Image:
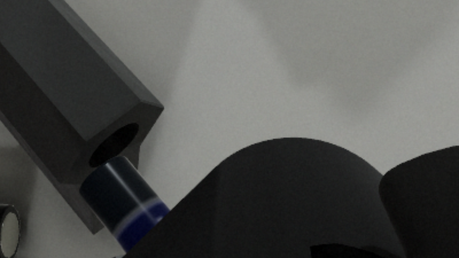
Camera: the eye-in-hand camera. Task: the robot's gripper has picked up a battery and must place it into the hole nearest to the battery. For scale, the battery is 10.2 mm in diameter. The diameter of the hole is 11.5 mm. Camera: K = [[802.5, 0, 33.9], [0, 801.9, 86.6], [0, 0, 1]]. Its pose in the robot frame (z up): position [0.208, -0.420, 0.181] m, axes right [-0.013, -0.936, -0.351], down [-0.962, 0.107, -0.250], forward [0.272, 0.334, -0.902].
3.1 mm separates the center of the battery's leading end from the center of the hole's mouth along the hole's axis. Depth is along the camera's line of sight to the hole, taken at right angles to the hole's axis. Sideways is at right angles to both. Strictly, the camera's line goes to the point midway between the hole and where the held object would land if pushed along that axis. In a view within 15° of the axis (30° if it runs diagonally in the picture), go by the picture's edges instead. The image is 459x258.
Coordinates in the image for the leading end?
(98, 170)
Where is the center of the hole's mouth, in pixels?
(114, 145)
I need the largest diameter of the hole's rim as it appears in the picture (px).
64 px
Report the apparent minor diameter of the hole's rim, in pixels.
20 px
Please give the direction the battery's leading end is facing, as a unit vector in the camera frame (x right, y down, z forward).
[-0.58, -0.70, 0.42]
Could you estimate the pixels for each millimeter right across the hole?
5.5
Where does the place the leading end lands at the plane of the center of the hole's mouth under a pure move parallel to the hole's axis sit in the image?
(87, 157)
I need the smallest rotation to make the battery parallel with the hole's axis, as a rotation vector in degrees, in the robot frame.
[0, 0, 1]
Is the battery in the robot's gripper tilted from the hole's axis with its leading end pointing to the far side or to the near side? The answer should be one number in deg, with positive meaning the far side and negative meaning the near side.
0
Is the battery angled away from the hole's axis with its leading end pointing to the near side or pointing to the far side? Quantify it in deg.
0°
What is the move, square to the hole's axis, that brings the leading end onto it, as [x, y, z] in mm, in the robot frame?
[2.8, -3.6, -5.3]
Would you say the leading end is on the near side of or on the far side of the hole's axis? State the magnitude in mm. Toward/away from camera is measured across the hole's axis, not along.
Near side, 4.9 mm
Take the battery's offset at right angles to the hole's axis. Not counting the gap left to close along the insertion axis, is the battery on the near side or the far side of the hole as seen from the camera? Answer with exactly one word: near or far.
near
